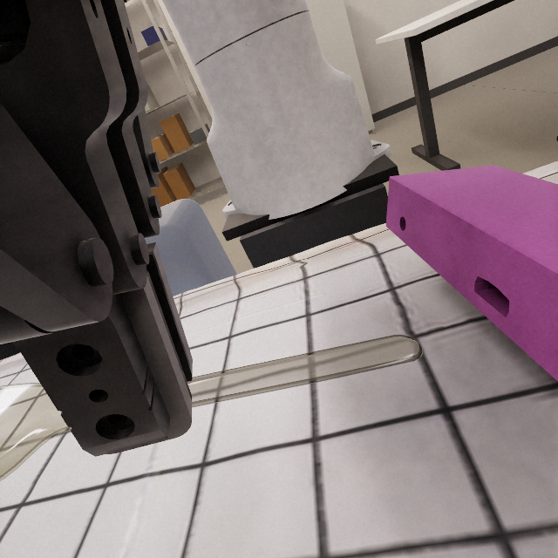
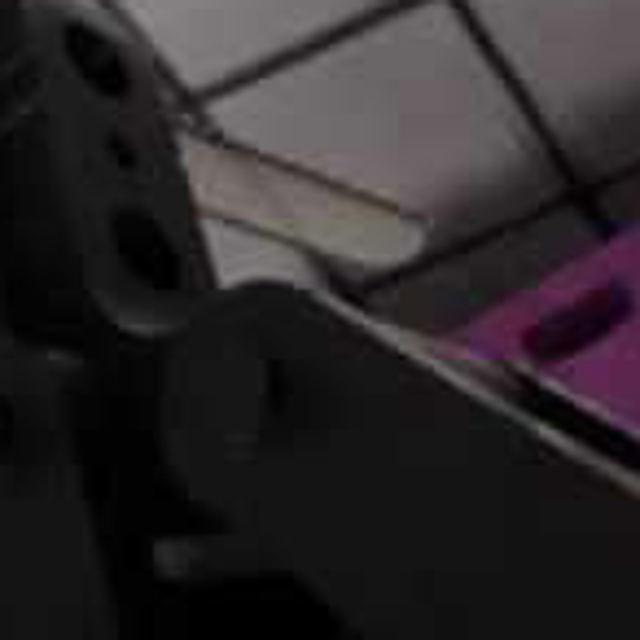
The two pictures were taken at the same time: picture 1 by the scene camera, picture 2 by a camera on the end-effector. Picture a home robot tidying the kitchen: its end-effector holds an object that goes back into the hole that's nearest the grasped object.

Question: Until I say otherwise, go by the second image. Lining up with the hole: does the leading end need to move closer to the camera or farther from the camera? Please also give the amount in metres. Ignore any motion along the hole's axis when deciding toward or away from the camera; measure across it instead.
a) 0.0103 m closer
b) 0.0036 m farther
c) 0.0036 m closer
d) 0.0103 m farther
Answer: a
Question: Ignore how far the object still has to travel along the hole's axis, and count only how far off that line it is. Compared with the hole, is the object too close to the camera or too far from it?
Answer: Too far
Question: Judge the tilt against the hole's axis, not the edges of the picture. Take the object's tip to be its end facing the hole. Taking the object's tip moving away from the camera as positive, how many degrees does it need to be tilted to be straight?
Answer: 4°
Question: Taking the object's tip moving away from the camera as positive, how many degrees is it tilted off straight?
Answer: -4°
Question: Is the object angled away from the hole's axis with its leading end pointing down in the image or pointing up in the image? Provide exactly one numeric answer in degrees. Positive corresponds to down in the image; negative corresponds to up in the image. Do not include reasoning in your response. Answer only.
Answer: -4
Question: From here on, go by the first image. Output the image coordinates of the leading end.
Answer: (419, 343)
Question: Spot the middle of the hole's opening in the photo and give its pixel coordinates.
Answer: (491, 294)
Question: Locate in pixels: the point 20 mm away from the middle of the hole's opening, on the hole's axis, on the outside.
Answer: (421, 303)
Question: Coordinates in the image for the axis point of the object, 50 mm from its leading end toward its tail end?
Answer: (231, 385)
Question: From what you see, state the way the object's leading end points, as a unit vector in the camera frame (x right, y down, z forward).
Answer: [0.97, -0.18, 0.14]
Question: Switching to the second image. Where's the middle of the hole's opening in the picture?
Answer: (578, 324)
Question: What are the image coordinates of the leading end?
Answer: (413, 252)
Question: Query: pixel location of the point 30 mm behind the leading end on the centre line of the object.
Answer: (235, 185)
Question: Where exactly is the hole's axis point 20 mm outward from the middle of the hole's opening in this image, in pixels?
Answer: (503, 286)
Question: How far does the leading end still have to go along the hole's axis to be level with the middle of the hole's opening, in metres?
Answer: 0.0229 m
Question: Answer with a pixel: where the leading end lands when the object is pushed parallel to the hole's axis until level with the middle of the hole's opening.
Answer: (505, 298)
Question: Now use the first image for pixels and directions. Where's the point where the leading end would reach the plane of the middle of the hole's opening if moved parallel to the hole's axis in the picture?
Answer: (501, 332)
